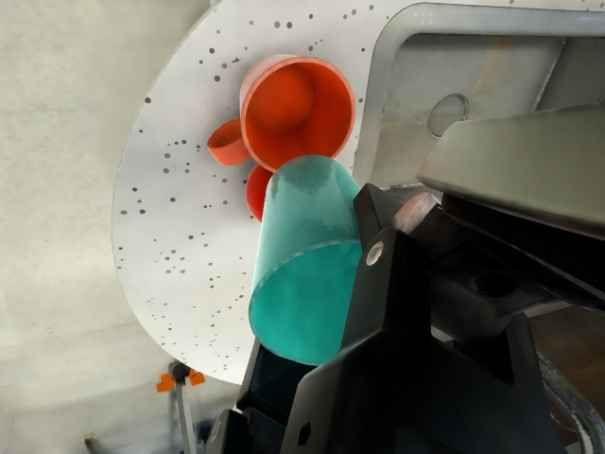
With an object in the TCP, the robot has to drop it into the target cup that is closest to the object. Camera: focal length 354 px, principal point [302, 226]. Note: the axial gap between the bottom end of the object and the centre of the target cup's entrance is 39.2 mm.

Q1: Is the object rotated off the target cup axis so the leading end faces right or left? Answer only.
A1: right
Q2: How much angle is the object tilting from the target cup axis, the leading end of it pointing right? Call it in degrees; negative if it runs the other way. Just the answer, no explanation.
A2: +12
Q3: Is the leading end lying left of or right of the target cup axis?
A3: left
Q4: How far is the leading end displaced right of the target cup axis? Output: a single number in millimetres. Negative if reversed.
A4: -8.8
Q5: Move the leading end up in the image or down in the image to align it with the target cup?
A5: up
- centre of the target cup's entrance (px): [301, 122]
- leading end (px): [309, 194]
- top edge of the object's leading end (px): [310, 153]
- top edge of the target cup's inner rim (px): [300, 62]
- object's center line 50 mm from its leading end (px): [329, 274]
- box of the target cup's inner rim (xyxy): [245, 62, 352, 172]
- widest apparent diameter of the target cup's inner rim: 115 px
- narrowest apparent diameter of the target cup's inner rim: 102 px
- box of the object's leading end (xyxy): [265, 153, 353, 230]
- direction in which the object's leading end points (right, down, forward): [-0.11, -0.56, 0.82]
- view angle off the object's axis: 30°
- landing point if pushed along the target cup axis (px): [284, 155]
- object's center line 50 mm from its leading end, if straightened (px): [361, 275]
